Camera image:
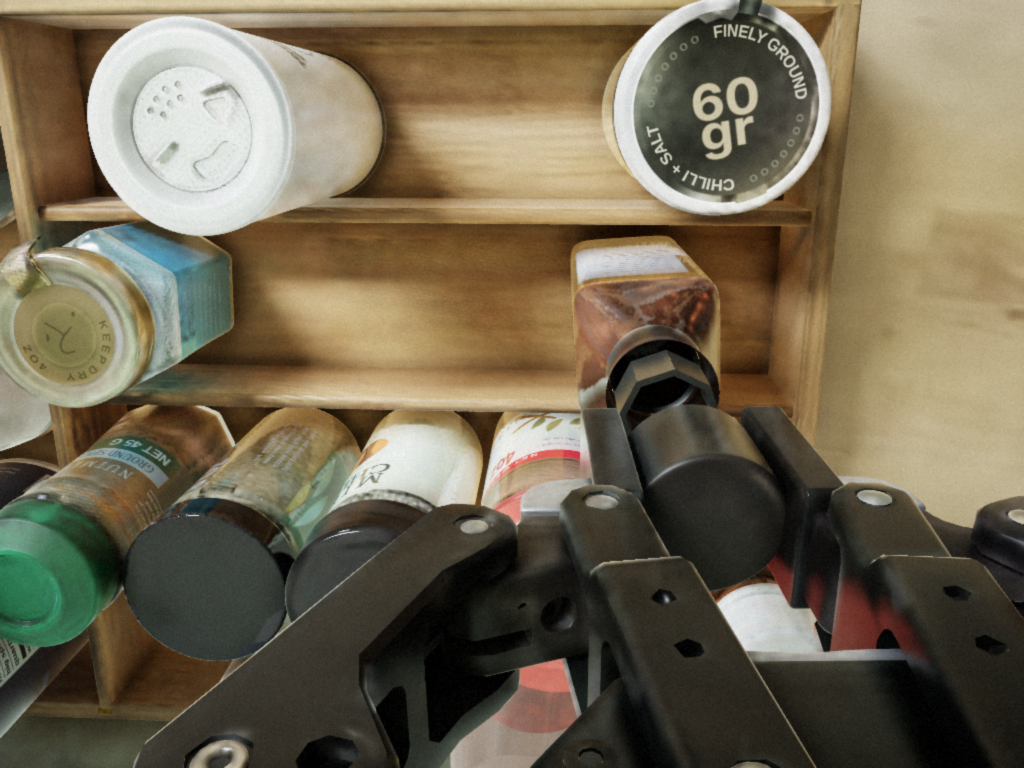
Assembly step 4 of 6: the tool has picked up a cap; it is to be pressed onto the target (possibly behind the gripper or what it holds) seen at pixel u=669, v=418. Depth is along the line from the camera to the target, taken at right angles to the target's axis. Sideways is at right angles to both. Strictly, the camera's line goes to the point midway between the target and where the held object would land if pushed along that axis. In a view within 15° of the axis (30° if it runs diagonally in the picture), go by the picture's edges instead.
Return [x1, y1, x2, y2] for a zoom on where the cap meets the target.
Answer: [560, 310, 830, 580]
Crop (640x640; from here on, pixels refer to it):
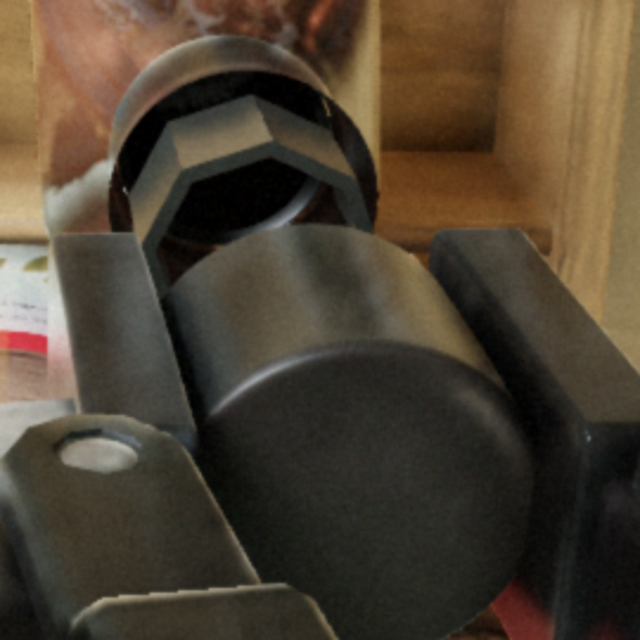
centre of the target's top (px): (259, 257)
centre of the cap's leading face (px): (297, 373)
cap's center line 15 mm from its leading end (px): (338, 475)
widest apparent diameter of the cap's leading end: 334 px
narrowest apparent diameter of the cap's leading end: 284 px
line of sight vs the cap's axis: 32 degrees
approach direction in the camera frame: [0.06, -0.29, 0.95]
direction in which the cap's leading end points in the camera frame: [-0.01, -0.40, 0.92]
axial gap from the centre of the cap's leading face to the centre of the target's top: 22.1 mm
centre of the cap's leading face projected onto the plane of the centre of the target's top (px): (263, 277)

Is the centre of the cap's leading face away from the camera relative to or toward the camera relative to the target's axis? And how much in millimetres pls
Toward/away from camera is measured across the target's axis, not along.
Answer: 1.9 mm away

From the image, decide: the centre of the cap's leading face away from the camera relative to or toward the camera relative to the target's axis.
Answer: away

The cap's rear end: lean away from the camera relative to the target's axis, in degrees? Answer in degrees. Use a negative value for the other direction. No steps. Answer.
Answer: 8

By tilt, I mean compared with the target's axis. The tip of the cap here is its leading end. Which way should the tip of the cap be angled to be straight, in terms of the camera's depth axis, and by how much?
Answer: Away from the camera, 8°

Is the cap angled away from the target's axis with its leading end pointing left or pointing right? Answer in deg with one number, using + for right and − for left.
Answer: -1
